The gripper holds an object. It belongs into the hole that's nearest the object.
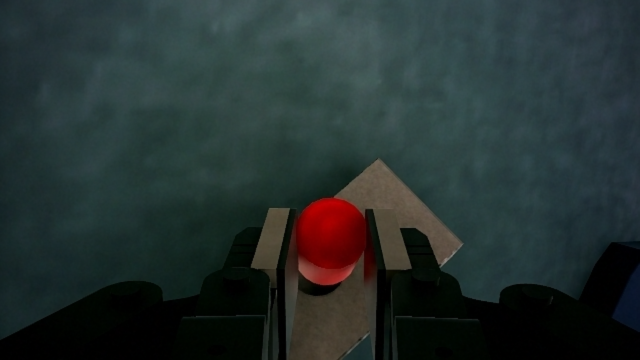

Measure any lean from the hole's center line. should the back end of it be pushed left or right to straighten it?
left
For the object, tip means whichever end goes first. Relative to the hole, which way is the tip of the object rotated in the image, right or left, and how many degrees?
Left, 3.7 degrees
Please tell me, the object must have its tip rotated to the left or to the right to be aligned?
To the right.
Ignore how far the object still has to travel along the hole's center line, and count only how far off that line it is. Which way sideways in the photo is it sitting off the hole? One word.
right
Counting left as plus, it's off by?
-2.8 mm
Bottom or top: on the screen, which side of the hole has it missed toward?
bottom
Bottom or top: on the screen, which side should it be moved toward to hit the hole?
top
